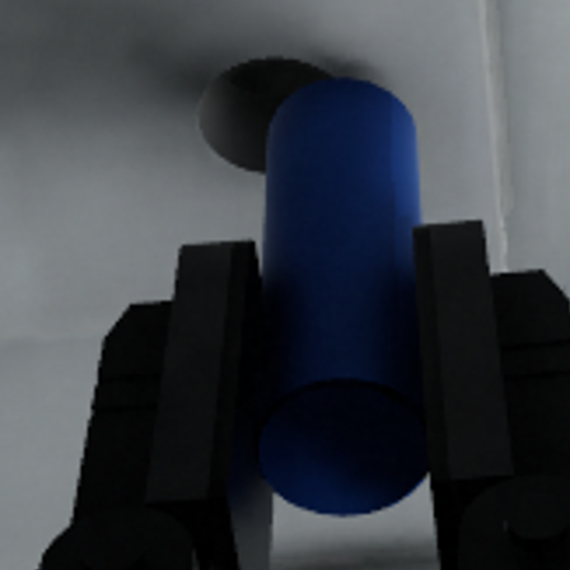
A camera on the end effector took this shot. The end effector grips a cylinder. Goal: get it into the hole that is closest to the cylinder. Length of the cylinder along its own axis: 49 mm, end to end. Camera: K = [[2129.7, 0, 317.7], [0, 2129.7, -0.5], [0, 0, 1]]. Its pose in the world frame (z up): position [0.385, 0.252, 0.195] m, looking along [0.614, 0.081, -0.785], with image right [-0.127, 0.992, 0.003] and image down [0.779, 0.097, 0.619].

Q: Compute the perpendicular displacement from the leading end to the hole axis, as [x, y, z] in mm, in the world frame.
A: [0.9, -7.2, 0.0]
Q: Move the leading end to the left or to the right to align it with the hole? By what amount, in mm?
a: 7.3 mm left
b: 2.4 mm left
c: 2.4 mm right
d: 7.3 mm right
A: a
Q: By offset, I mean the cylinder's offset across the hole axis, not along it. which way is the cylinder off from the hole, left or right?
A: right
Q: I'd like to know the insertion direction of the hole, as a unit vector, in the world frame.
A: [0.00, 0.00, -1.00]
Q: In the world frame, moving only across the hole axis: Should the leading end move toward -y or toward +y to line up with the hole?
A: -y
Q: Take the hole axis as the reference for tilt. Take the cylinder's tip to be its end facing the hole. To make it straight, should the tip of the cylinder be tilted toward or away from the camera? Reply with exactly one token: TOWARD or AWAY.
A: TOWARD
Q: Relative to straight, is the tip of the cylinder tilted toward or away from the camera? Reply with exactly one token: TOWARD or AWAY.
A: AWAY
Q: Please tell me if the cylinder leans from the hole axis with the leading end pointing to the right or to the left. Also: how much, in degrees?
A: Right, 0.6°
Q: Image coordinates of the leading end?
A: (342, 138)
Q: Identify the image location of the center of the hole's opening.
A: (275, 117)
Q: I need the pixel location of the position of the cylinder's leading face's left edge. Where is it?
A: (267, 137)
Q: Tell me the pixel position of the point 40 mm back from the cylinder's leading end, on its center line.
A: (343, 383)
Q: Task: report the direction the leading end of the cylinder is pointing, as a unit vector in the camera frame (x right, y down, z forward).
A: [0.01, -0.51, 0.86]
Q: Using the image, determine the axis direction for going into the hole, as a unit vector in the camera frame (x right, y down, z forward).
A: [0.00, -0.62, 0.79]
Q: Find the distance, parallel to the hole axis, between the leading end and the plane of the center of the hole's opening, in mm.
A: 3.4 mm
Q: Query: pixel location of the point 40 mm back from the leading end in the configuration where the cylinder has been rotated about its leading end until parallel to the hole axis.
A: (347, 426)
